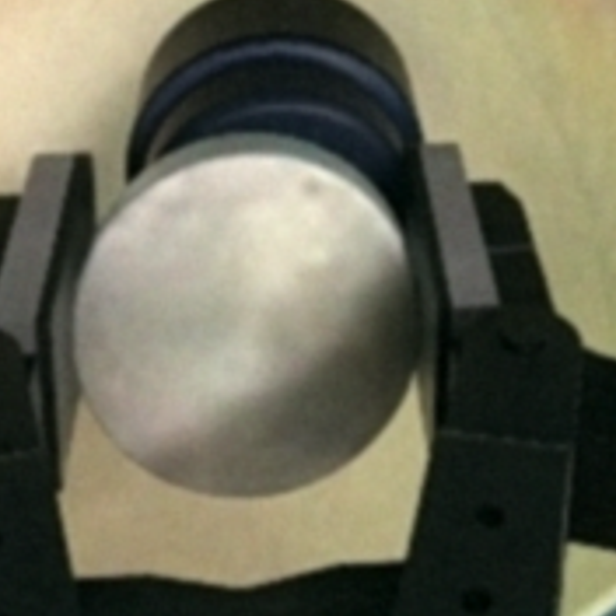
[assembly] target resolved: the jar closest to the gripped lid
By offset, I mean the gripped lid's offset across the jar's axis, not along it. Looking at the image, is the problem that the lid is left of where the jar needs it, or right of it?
It's left of it.

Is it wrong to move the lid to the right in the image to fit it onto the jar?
No

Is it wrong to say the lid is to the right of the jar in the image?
Yes

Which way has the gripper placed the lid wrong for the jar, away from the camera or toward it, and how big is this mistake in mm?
Away from the camera, 5 mm.

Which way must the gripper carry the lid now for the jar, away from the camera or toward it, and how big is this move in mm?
Toward the camera, 5 mm.

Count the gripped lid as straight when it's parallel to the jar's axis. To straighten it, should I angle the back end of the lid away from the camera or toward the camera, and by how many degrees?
Away from the camera, 16 degrees
